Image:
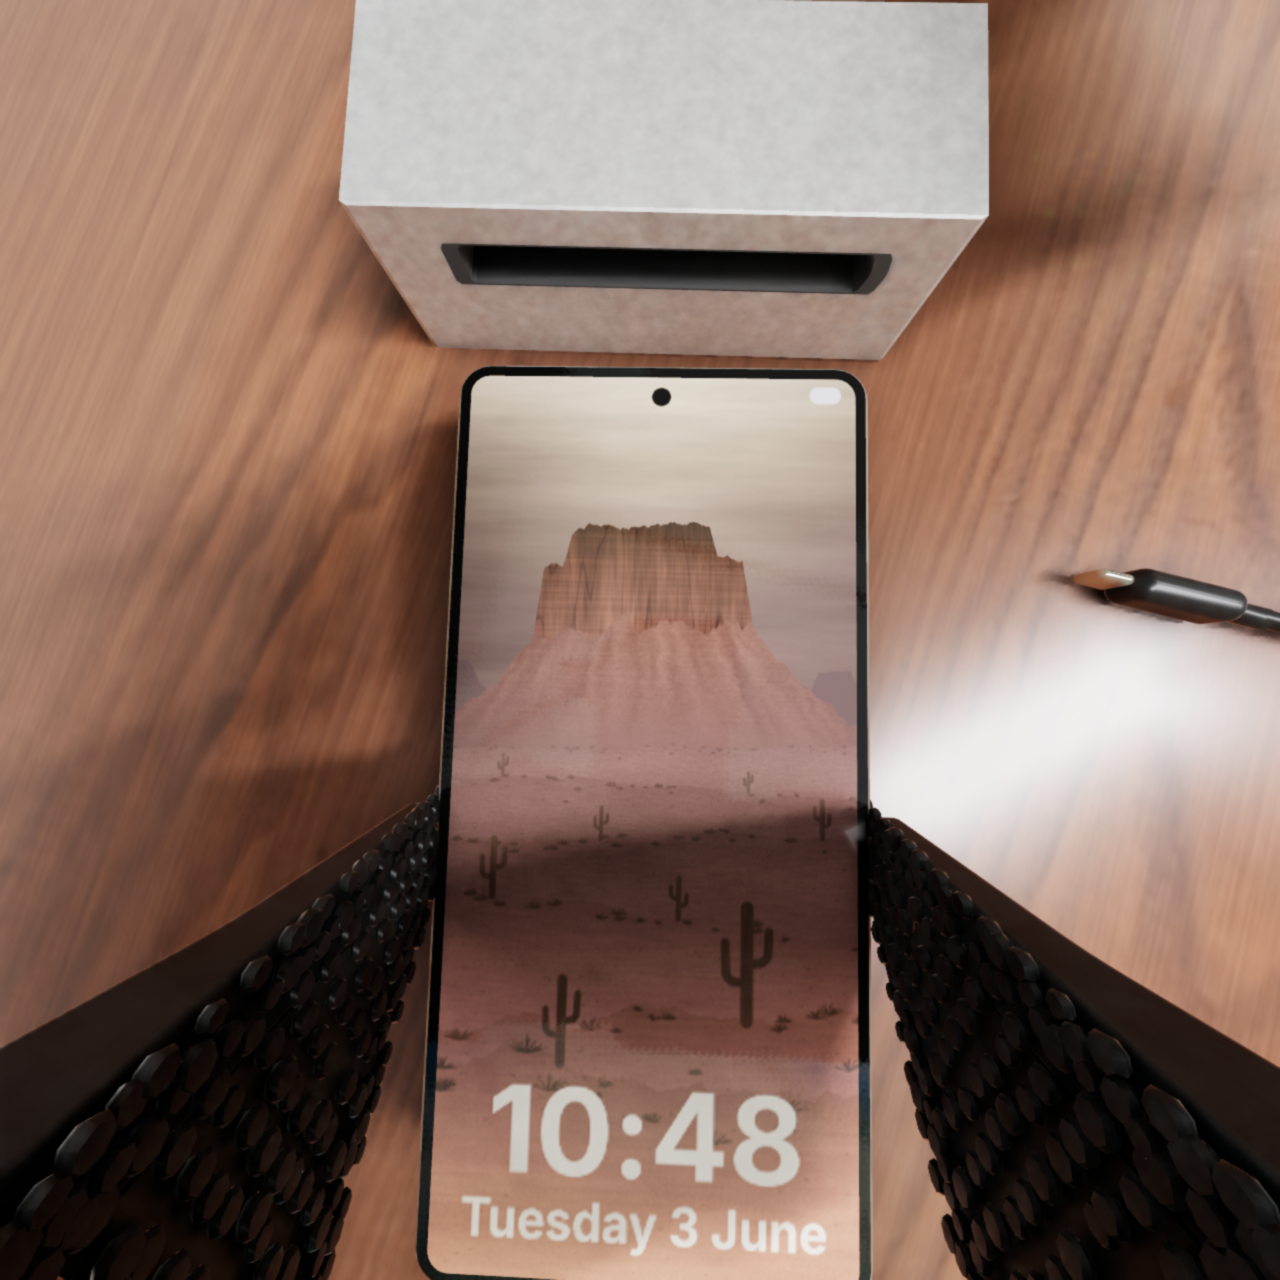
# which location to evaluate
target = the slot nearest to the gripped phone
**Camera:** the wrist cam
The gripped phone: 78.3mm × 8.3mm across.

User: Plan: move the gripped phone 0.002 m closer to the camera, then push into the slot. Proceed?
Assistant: Yes. It's already straight, so go ahead.
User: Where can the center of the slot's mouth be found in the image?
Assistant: (665, 269)
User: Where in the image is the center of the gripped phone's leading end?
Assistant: (662, 377)
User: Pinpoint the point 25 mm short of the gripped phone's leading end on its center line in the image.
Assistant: (659, 500)
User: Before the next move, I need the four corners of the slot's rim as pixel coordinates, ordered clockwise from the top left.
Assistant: (455, 245), (877, 255), (856, 292), (472, 283)
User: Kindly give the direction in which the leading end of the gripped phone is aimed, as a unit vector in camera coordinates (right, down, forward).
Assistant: [0.03, -1.00, 0.07]
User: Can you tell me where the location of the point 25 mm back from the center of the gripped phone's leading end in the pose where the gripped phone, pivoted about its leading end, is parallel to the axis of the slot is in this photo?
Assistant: (657, 500)
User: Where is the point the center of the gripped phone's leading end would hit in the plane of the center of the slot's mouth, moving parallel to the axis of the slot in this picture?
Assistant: (666, 279)
